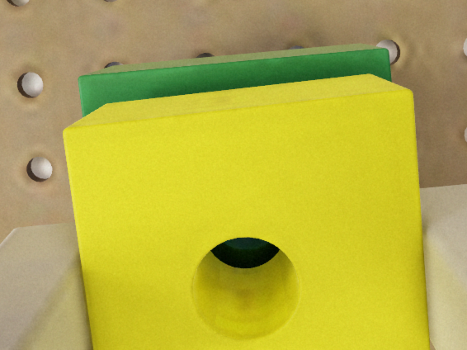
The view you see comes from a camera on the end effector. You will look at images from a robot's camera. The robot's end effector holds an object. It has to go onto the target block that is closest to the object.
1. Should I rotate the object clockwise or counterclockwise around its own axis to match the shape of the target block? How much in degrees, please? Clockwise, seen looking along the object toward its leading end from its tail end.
Clockwise, 1 degree
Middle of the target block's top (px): [251, 218]
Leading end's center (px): [253, 227]
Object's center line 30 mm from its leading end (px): [256, 289]
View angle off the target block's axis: 16 degrees
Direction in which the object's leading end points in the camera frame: [-0.01, -0.13, 0.99]
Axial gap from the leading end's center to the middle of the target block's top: 6.5 mm
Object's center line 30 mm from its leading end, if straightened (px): [254, 289]
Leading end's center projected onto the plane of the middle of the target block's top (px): [253, 217]
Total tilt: 1 degree
